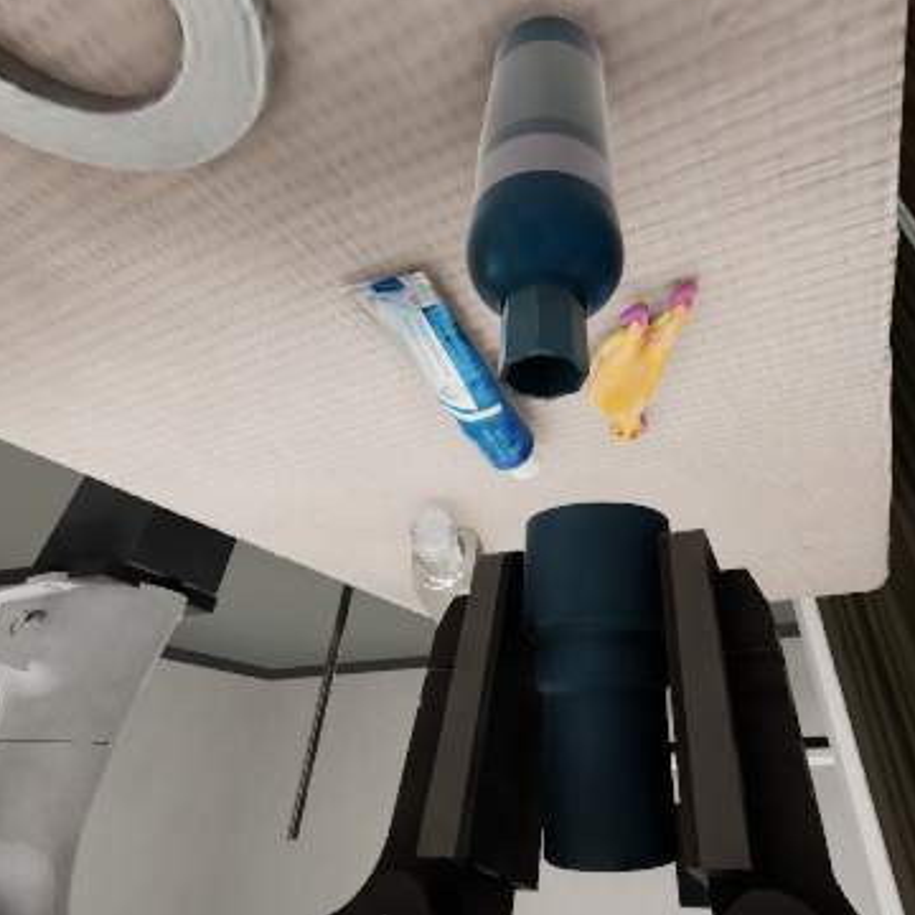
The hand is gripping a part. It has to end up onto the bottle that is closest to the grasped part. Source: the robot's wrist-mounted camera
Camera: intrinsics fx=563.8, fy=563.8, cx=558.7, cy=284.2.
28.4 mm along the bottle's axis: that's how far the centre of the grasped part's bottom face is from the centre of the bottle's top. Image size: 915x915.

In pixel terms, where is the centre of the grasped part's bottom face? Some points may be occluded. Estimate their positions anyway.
(597, 520)
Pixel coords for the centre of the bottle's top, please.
(543, 376)
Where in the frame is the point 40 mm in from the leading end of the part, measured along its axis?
(619, 842)
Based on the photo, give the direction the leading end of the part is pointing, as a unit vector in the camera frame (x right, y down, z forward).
[-0.03, -0.79, 0.61]
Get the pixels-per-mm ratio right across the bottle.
4.9
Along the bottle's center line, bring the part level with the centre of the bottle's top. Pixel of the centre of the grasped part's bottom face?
(589, 381)
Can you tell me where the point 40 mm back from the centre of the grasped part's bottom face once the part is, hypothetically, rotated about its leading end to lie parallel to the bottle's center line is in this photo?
(614, 845)
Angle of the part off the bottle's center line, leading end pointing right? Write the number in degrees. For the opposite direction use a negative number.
-1.2
